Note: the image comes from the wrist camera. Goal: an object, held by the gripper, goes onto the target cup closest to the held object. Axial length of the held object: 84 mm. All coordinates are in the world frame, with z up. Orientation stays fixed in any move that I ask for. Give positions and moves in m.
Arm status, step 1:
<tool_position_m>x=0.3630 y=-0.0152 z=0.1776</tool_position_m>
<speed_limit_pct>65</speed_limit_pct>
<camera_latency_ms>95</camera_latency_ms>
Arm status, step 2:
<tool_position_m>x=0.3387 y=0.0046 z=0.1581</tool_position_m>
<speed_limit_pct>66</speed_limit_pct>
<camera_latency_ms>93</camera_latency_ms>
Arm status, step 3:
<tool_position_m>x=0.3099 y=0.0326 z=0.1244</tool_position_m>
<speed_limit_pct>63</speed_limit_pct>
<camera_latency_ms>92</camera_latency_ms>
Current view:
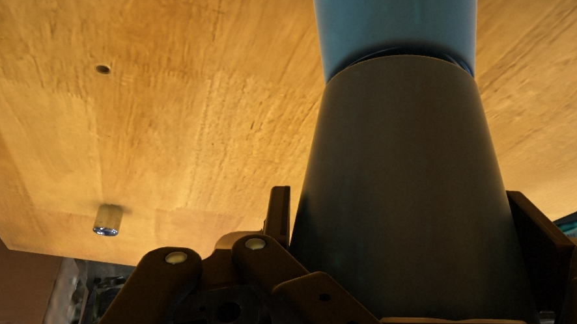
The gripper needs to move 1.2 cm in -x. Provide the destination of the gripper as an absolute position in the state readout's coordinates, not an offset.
x=0.2979 y=0.0326 z=0.1244
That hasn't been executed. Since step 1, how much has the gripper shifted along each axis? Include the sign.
x=-0.0531 y=0.0478 z=-0.0532
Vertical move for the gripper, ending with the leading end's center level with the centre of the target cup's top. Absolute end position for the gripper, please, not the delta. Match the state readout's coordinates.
x=0.3099 y=0.0326 z=0.1205
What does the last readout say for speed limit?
63%
